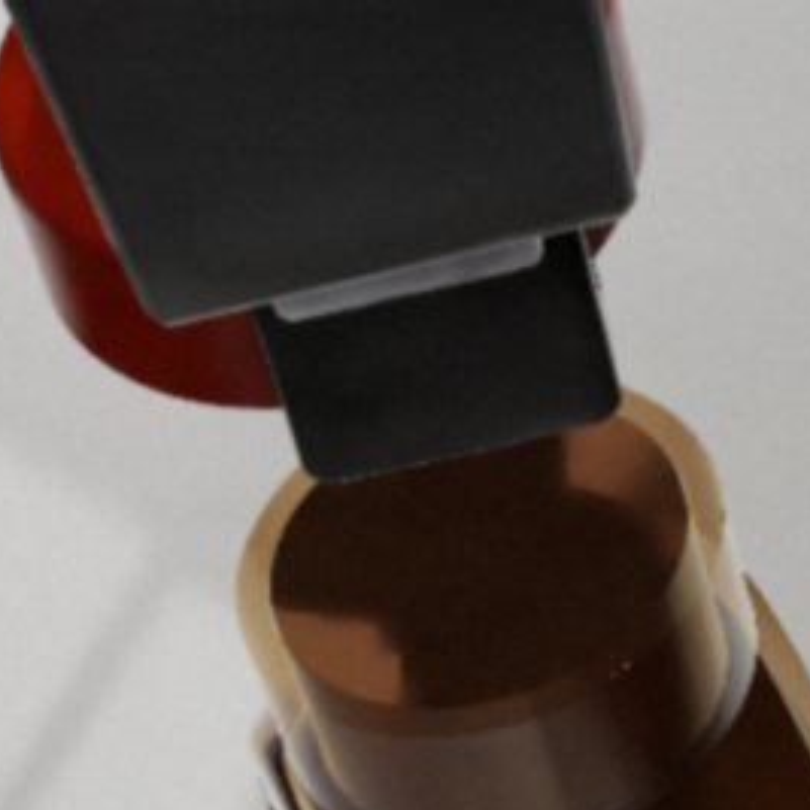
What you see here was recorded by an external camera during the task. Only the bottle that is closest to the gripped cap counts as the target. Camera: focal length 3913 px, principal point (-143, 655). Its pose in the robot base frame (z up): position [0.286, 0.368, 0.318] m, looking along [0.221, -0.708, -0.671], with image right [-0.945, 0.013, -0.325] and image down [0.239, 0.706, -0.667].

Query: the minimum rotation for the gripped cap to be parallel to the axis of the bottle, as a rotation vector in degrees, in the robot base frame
[5, 1, 0]
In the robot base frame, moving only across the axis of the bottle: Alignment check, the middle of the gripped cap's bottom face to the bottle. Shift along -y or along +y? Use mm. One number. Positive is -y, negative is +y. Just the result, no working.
-3.2
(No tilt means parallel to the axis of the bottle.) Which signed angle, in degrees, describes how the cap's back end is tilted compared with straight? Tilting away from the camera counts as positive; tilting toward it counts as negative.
-4.5°
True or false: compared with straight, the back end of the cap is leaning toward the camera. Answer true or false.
true
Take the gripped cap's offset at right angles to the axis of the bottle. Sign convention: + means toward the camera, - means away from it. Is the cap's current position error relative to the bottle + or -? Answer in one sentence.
The error is -.
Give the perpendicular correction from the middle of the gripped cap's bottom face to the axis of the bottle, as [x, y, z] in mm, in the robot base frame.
[-1.7, 3.2, 0.0]
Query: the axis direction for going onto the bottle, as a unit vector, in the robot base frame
[0.00, 0.00, -1.00]
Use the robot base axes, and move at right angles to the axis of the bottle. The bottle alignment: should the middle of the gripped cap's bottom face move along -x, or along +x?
-x
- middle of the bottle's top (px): (474, 545)
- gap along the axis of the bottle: 35.9 mm
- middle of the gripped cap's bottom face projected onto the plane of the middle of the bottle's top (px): (448, 522)
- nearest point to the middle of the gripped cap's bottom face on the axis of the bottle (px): (363, 198)
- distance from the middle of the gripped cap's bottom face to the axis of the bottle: 3.6 mm
